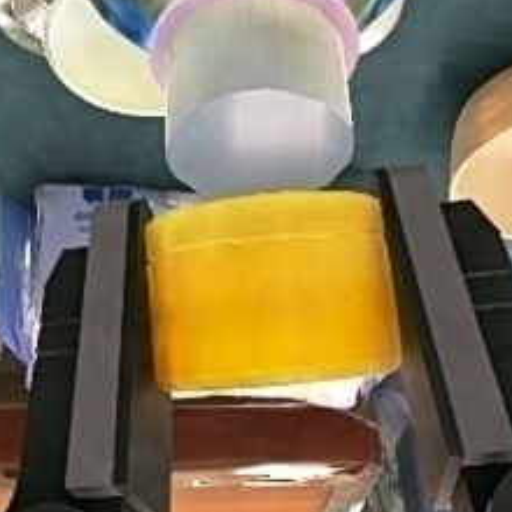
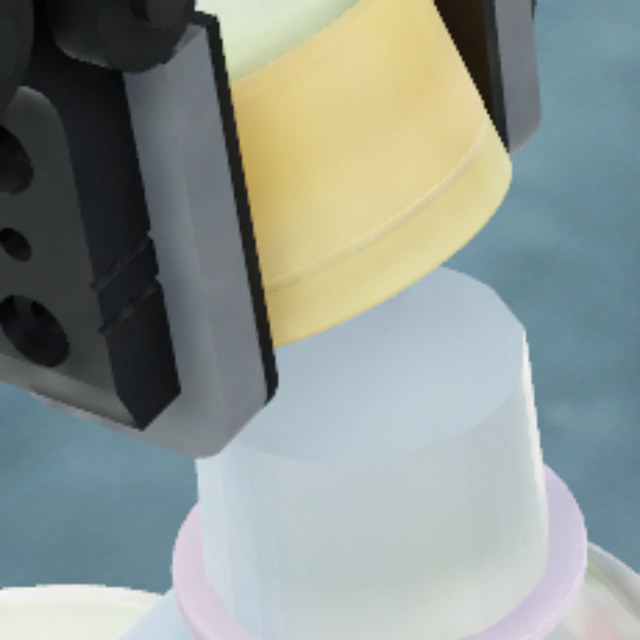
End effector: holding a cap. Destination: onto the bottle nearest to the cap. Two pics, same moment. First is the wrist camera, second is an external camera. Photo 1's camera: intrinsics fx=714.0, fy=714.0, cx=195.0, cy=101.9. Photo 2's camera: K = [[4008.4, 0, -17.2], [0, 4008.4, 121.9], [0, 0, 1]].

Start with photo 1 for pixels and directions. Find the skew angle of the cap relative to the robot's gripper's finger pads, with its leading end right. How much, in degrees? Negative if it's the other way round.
0.5
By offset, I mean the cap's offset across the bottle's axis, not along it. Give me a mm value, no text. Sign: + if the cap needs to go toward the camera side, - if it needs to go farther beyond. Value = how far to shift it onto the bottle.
2.1
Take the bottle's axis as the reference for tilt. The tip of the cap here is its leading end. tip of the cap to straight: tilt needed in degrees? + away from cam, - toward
+22.6°
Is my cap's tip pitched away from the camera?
No.
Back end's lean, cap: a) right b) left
a
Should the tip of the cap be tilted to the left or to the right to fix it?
The tip should be tilted to the right.
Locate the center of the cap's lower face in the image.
(261, 216)
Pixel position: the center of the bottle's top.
(259, 153)
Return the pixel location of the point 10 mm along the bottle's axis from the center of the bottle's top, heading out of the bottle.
(263, 212)
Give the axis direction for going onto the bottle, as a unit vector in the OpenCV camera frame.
[0.00, -0.75, 0.66]
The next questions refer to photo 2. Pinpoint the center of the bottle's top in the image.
(357, 357)
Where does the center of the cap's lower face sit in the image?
(326, 251)
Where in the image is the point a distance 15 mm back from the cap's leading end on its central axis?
(243, 89)
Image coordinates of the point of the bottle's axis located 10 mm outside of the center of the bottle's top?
(344, 255)
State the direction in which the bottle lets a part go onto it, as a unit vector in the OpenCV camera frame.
[0.15, 0.83, 0.53]
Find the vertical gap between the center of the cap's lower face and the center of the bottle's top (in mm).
9.4 mm
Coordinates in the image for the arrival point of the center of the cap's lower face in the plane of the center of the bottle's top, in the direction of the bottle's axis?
(339, 347)
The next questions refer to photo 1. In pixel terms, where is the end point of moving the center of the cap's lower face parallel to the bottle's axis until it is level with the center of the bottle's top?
(257, 162)
